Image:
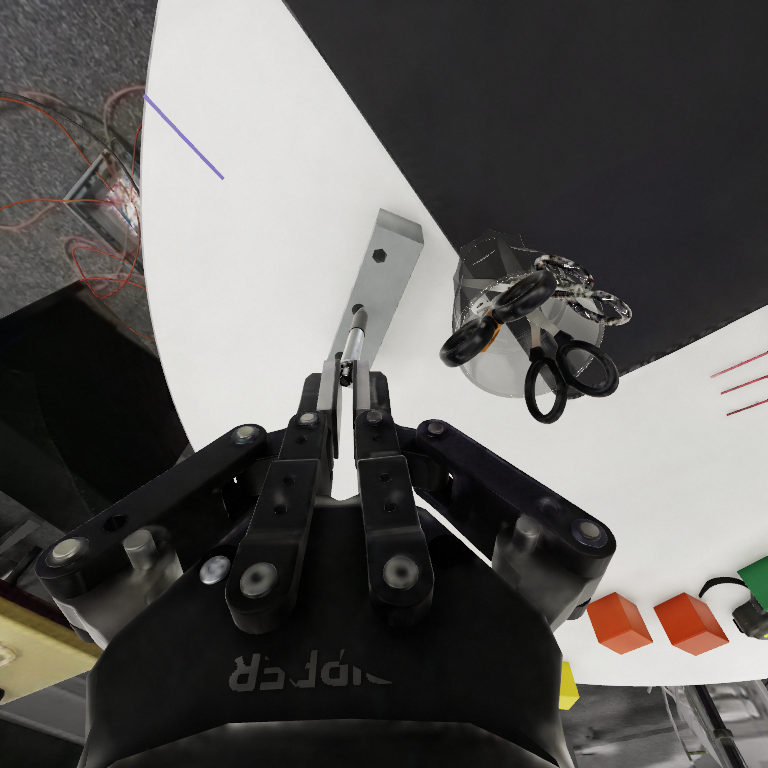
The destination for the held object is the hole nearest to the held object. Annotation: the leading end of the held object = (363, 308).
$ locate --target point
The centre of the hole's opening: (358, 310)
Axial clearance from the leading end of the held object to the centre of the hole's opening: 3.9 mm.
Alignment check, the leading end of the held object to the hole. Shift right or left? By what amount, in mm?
Left, 2.7 mm

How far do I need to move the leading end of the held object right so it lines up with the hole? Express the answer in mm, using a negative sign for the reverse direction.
-2.7

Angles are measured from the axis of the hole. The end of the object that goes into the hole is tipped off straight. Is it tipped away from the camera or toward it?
away

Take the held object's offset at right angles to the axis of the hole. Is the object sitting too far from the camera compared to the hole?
No

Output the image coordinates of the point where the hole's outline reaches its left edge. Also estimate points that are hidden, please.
(351, 308)

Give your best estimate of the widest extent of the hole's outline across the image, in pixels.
14 px

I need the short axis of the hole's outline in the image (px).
13 px

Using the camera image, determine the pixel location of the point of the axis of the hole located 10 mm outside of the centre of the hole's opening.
(357, 316)

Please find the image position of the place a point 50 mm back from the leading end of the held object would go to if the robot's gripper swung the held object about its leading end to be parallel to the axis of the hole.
(356, 341)

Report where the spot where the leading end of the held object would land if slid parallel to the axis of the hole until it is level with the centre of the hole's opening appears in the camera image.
(364, 305)

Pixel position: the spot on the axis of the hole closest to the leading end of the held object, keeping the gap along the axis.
(358, 312)
